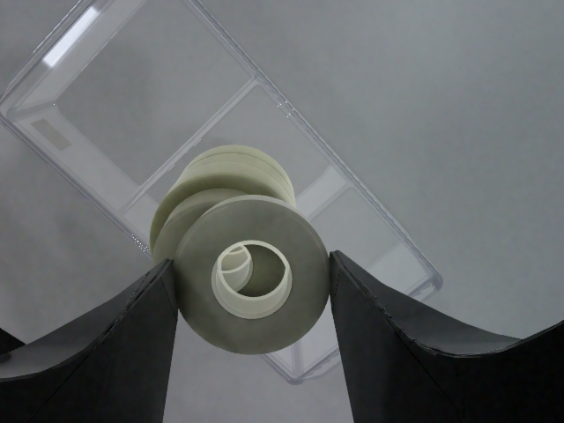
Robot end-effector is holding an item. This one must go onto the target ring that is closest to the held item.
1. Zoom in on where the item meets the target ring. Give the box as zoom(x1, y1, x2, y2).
zoom(110, 80, 430, 400)
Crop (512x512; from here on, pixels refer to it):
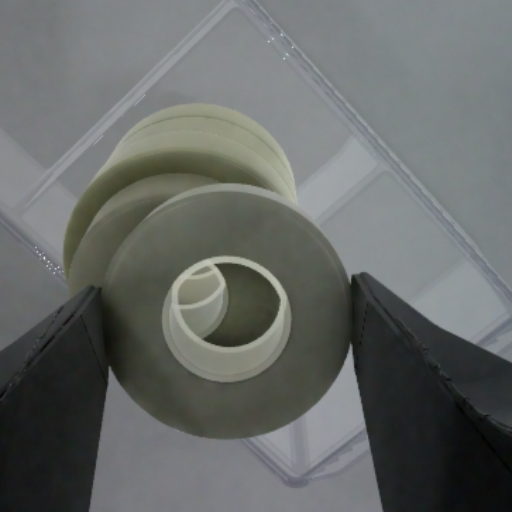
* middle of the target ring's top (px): x=174, y=297
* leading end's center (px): x=229, y=296
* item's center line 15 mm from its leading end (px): x=227, y=315
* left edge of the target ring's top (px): x=66, y=282
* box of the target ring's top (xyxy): [67, 197, 281, 389]
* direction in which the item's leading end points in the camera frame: [-0.03, -0.13, 0.99]
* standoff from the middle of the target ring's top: 10.5 mm
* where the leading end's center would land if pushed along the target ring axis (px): x=231, y=275
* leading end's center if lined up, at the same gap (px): x=169, y=319
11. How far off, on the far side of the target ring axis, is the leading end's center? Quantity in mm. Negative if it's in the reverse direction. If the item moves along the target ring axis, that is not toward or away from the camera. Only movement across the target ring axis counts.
-7.2
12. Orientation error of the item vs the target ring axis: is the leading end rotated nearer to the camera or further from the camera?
further
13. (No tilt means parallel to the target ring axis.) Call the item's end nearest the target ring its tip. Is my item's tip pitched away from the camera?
Yes.
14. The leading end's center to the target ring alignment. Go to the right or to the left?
left
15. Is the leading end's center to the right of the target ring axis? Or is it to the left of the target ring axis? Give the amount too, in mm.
right, 11.6 mm
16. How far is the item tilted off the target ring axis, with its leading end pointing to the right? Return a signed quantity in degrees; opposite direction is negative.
2
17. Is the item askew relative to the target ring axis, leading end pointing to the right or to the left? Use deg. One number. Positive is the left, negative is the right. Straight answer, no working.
-2
